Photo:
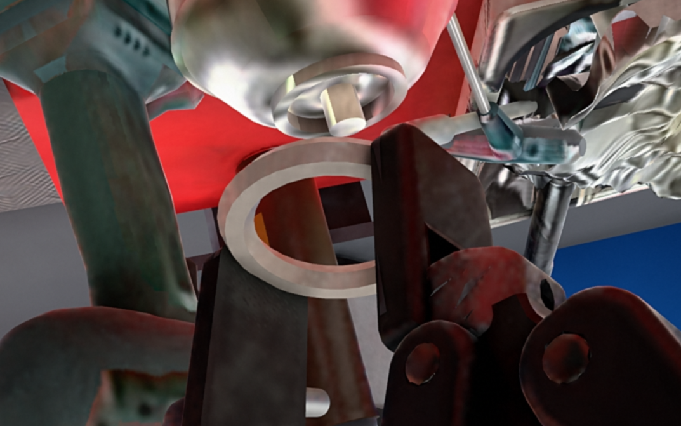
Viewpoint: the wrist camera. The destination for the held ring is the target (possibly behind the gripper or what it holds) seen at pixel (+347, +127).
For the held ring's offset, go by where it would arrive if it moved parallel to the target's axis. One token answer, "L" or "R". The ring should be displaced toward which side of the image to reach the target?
R

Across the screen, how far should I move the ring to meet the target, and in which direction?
7 mm to the right

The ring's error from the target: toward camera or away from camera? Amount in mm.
Toward camera, 19 mm.

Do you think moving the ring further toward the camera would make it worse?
Yes

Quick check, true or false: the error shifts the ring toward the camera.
True

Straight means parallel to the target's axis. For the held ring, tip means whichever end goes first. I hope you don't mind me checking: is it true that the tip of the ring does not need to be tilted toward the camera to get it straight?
No

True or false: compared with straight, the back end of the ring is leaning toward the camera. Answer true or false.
true

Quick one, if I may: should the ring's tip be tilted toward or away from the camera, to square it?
Toward

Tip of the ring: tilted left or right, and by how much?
Right by 12°

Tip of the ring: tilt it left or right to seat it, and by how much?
Left by 12°
